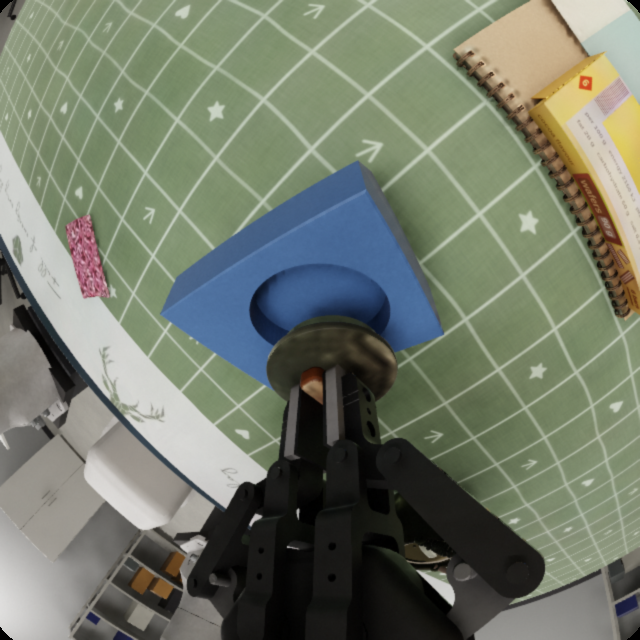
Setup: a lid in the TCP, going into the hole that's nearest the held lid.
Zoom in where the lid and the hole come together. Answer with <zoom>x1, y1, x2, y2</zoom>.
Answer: <zoom>160, 190, 440, 470</zoom>
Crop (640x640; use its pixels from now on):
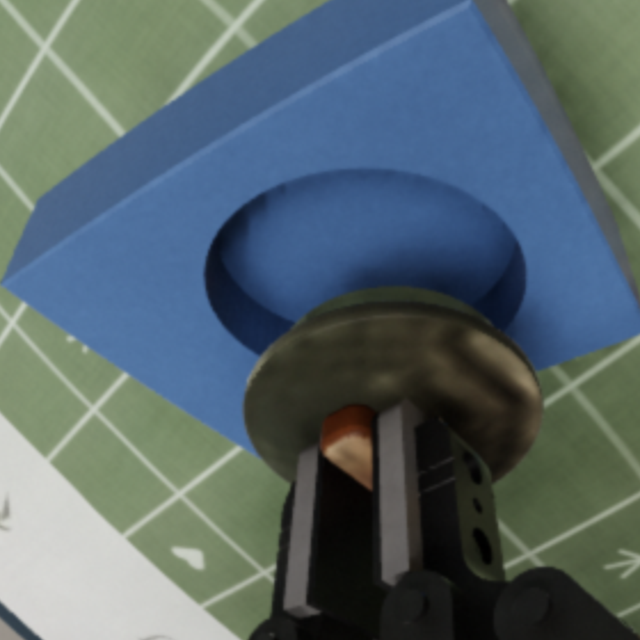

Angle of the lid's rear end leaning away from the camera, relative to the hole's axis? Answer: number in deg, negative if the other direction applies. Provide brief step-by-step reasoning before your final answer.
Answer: If it were straight, the lid would be seen about 56° from end-on
It's seen about 45° from end-on
Its rear end leans 56 - 45 = 11° nearer to the camera, so its leading end points further from the camera
Answer: -11

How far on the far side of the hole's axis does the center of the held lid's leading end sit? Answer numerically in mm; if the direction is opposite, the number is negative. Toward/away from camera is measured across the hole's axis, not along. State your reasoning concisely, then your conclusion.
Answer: Leading end at (392, 377), hole at (365, 294)
Gap along the axis ≈ 7.3 mm
Pushed straight in, it lands at (392, 349)
Its miss has a component of 55.0 px further from the camera
Scale that way ≈ 3.0 px/mm
Offset = 55.0 / 3.0 = 18.3 mm
Answer: 18.3

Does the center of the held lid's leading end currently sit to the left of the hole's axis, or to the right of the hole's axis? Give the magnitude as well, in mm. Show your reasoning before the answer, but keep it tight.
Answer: Leading end at (392, 377), hole at (365, 294)
Gap along the axis ≈ 7.3 mm
Pushed straight in, it lands at (392, 349)
Its miss has a component of 26.4 px to the right
Scale that way ≈ 4.87 px/mm
Offset = 26.4 / 4.87 = 5.4 mm
Answer: 5.4 mm right
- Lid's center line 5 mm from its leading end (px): (393, 394)
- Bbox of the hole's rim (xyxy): [204, 168, 526, 382]
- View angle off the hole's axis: 50 degrees
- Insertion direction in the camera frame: [0.01, -0.76, 0.65]
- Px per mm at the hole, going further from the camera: 3.3
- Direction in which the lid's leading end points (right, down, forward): [0.02, -0.63, 0.78]
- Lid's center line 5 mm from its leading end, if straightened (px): (393, 397)
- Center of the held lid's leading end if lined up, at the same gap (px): (365, 323)
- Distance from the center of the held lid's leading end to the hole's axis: 19.1 mm
